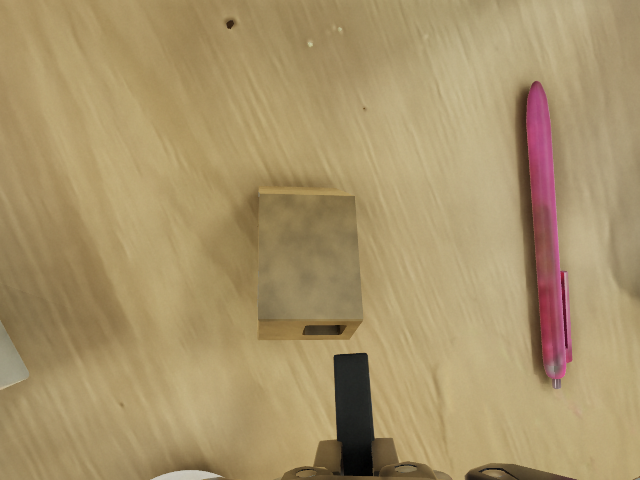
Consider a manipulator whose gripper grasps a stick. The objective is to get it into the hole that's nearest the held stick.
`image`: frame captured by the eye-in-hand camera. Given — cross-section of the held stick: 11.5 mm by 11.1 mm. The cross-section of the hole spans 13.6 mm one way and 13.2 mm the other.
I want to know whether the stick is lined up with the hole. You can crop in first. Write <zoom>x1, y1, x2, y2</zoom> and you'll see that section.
<zoom>230, 270, 440, 480</zoom>
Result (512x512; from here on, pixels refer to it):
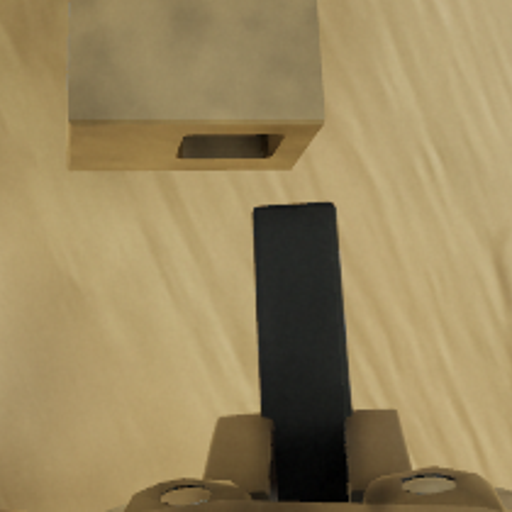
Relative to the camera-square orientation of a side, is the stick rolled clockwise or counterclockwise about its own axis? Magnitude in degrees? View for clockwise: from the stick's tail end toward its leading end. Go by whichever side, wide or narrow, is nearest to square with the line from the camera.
2° counterclockwise
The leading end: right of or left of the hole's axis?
Right
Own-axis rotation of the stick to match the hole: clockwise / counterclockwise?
Clockwise
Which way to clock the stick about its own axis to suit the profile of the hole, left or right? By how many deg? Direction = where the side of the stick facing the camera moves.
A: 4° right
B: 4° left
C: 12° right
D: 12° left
C
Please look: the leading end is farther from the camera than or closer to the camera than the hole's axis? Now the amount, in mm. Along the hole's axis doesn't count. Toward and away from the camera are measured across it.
4.9 mm farther
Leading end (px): (295, 213)
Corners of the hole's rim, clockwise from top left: (183, 134), (286, 134), (271, 158), (174, 159)
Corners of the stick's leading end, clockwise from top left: (250, 203), (336, 198), (337, 222), (256, 227)
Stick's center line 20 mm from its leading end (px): (304, 366)
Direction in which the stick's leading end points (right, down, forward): [-0.03, -0.87, 0.49]
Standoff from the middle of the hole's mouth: 8.3 mm
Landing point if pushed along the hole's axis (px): (291, 152)
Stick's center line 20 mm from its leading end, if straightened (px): (304, 368)
